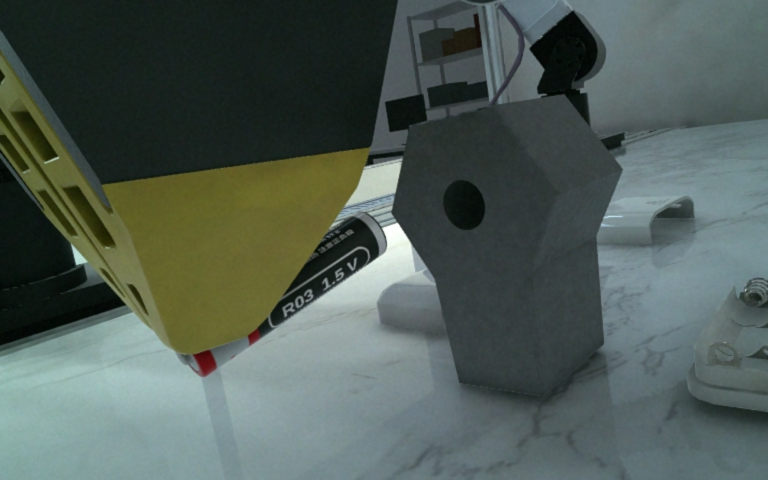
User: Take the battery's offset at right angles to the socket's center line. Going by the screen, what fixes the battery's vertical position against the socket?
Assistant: Bring it lower
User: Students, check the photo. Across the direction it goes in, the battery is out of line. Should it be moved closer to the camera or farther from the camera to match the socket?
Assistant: Closer
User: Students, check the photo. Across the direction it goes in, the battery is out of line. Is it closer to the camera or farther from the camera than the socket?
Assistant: Farther
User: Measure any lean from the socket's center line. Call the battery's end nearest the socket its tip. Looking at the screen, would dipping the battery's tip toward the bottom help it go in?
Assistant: Yes
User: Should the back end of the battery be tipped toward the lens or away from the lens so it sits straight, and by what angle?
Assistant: Toward the lens, 11.6°
